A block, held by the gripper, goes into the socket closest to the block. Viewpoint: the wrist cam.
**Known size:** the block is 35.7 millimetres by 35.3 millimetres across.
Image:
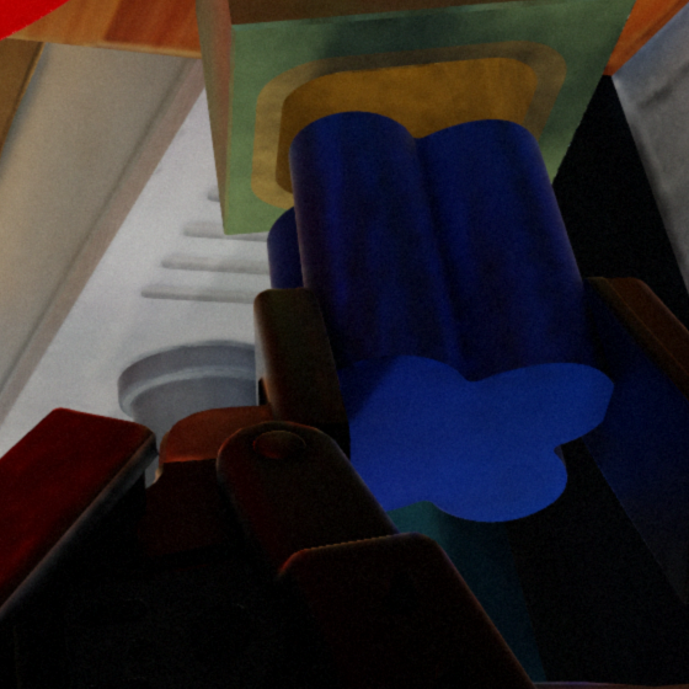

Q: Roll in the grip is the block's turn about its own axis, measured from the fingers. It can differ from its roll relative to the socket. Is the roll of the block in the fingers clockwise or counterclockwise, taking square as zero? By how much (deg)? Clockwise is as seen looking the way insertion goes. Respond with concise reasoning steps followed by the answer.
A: Across its leading end, its midline runs from (277, 194) to (518, 209)
Square in the fingers, that would run from (275, 207) to (522, 197)
So it's rolled about 9° clockwise
So: 9° clockwise
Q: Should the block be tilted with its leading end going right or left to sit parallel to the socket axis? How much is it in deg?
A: 0°
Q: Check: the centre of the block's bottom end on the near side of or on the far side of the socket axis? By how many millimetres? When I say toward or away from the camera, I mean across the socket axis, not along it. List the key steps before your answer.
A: Leading end at (398, 202), socket at (400, 133)
Gap along the axis ≈ 12.4 mm
Pushed straight in, it lands at (383, 129)
Its miss has a component of 8.1 px to the near side
Scale that way ≈ 3.32 px/mm
Offset = 8.1 / 3.32 = 2.4 mm
So: 2.4 mm to the near side
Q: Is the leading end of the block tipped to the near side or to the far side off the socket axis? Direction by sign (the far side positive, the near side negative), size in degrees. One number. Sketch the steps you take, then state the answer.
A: If it were straight, the block would be seen about 63° from end-on
It's seen about 49° from end-on
Its tail end leans 63 - 49 = 14° to the near side, so its leading end points to the far side
So: 14
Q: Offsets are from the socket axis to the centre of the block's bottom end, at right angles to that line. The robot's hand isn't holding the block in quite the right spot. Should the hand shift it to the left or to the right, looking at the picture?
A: It should shift it to the right.
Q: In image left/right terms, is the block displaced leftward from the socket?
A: Yes
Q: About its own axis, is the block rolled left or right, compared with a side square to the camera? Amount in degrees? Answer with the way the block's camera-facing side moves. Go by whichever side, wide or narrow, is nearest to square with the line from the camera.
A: 20° right
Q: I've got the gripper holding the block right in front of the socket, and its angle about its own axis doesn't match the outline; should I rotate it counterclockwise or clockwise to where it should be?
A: Rotate it 8° counterclockwise.
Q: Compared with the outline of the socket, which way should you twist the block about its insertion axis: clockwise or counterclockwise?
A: Twist it counterclockwise.
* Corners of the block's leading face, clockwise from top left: (299, 104), (556, 122), (485, 286), (258, 273)
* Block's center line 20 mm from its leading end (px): (421, 315)
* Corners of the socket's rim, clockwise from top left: (285, 75), (550, 52), (498, 183), (272, 203)
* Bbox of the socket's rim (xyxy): [272, 52, 550, 203]
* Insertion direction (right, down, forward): [-0.08, -0.82, 0.56]
